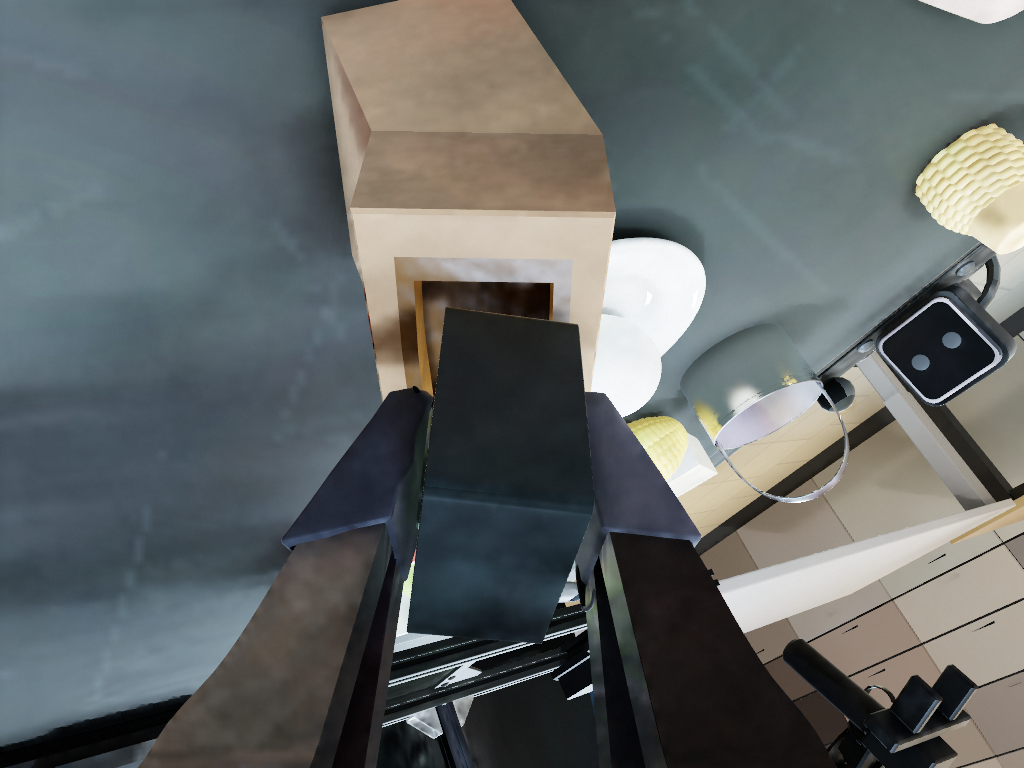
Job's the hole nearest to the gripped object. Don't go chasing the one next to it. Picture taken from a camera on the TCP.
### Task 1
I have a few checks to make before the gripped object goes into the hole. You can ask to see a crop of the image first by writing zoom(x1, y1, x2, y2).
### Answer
zoom(290, 190, 730, 630)
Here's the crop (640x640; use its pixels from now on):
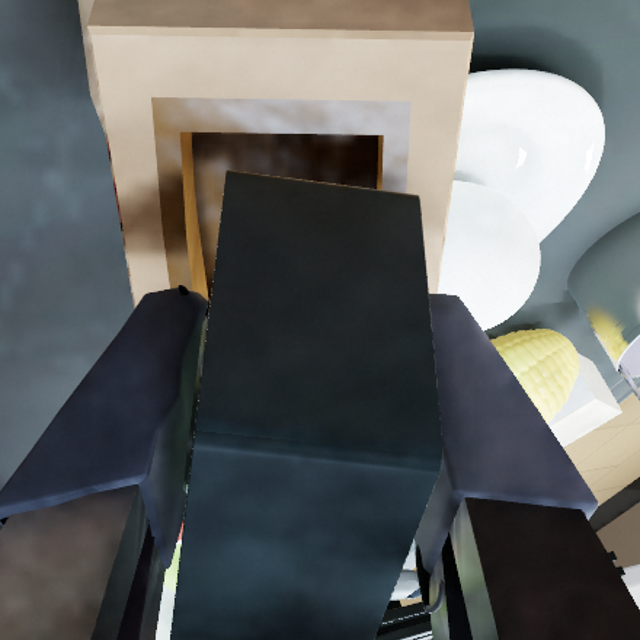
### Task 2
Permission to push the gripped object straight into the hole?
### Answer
No. Swing the gripped object's rear end 3° away from the camera, pivoting on its leading end. Twist it 8° counterclockwise, as seen from its rear end. Shift the gripped object 2 mm left and 2 mm toward the camera. Then push it straight in.
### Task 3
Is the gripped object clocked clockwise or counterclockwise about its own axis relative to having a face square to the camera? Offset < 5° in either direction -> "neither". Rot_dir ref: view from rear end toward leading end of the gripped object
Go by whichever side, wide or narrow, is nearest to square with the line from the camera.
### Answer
Clockwise
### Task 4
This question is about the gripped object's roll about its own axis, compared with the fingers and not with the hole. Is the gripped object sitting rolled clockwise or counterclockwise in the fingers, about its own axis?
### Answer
Clockwise
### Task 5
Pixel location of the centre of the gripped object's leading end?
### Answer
x=299, y=295
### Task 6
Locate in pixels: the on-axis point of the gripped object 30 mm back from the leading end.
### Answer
x=292, y=507
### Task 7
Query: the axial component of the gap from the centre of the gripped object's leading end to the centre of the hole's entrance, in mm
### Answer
5 mm
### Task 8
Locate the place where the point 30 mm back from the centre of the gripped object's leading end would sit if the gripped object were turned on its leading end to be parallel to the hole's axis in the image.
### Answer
x=294, y=515
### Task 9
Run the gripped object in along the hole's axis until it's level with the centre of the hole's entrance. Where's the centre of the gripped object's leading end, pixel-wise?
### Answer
x=300, y=266
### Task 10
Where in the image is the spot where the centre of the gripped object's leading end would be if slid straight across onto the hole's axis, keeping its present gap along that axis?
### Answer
x=282, y=286
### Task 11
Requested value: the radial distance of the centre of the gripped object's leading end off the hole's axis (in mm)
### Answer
3 mm
